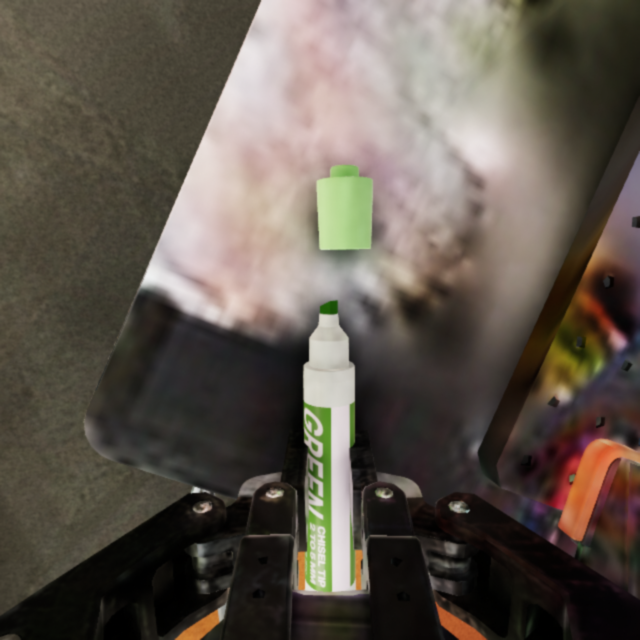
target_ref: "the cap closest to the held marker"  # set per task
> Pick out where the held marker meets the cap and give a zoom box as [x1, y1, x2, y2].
[250, 210, 430, 390]
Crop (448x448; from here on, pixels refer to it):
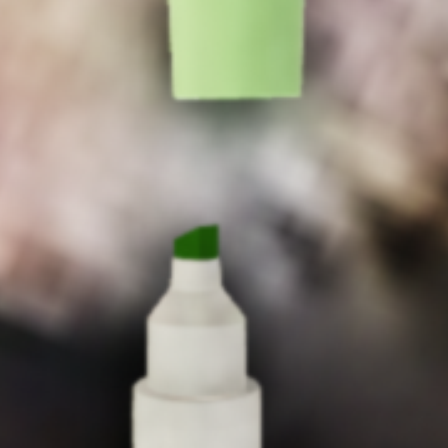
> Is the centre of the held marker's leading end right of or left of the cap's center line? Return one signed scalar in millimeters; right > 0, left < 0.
-5.3
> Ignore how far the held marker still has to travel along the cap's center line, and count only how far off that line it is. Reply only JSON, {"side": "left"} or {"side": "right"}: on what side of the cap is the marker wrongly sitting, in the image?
{"side": "left"}
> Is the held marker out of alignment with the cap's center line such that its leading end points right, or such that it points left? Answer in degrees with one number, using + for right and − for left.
+1
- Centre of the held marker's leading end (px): (199, 224)
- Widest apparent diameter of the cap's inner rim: 99 px
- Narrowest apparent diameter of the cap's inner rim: 0 px
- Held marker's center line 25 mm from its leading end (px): (200, 410)
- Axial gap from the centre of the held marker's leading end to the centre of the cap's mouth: 16.3 mm
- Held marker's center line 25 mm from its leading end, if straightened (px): (201, 411)
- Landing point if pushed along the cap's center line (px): (197, 98)
